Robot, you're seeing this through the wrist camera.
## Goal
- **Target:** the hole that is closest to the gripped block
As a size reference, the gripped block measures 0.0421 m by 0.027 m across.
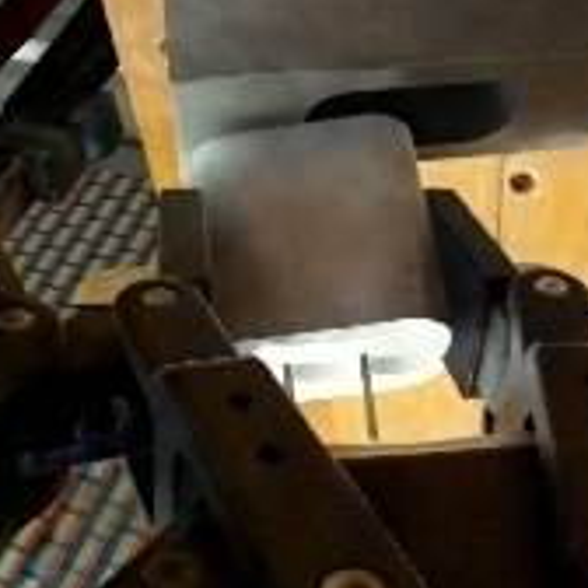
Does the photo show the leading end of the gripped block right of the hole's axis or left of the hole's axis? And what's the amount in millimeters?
left, 22.5 mm

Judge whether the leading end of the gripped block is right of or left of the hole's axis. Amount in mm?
left, 22.5 mm

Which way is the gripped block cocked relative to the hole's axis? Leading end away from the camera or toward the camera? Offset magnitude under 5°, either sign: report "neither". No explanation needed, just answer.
away

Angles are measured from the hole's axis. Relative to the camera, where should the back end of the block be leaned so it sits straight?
Away from the camera

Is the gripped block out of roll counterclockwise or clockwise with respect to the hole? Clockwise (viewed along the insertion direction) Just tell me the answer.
counterclockwise

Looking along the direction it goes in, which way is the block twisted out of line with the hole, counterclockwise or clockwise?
It's twisted 9° counterclockwise out of line.

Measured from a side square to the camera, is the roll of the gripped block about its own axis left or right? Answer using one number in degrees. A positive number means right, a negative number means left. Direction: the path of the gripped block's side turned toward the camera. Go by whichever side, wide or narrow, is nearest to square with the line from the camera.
-2

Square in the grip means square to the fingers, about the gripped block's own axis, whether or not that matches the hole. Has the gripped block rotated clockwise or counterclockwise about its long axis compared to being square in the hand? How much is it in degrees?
counterclockwise, 14°

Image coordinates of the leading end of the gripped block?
(302,168)

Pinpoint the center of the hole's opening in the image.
(412,119)

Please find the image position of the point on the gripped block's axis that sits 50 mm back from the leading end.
(330,414)

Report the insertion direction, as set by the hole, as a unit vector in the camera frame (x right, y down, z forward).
[-0.07, -0.91, 0.40]

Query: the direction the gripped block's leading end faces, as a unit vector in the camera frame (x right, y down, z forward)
[-0.03, -0.78, 0.62]

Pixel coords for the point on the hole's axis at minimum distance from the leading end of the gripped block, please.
(419,153)

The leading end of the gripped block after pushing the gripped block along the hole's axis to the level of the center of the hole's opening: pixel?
(298,133)

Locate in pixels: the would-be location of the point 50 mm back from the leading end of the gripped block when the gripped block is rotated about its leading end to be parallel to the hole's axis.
(333,431)
